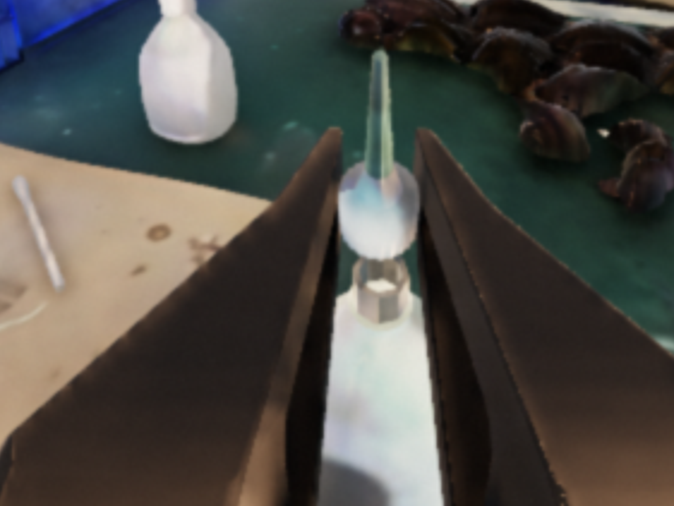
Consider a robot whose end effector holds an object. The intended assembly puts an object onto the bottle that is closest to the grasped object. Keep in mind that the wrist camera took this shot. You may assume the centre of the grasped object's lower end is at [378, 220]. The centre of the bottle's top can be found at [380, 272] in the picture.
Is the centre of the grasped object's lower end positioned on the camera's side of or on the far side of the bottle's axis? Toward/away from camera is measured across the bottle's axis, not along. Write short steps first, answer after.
Leading end at [378, 220], bottle at [380, 272]
Gap along the axis ≈ 16.3 mm
Pushed straight on, it lands at [377, 279]
Its miss has a component of 6.8 px towards the camera
Scale that way ≈ 4.05 px/mm
Offset = 6.8 / 4.05 = 1.7 mm
Final answer: camera's side
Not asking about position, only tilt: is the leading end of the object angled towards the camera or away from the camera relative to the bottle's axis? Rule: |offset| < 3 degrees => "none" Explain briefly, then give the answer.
If it were straight, the object would be seen about 45° from end-on
It's seen about 29° from end-on
Its rear end leans 45 - 29 = 16° towards the camera, so its leading end points away from the camera
Final answer: away
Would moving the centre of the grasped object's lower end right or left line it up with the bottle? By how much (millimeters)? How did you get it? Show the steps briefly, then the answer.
Leading end at [378, 220], bottle at [380, 272]
Gap along the axis ≈ 16.3 mm
Pushed straight on, it lands at [377, 279]
Its miss has a component of 2.8 px left
Scale that way ≈ 4.65 px/mm
Offset = 2.8 / 4.65 = 0.6 mm
Final answer: right, 0.6 mm
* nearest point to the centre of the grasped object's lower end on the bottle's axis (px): [381, 214]
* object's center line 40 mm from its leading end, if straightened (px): [380, 45]
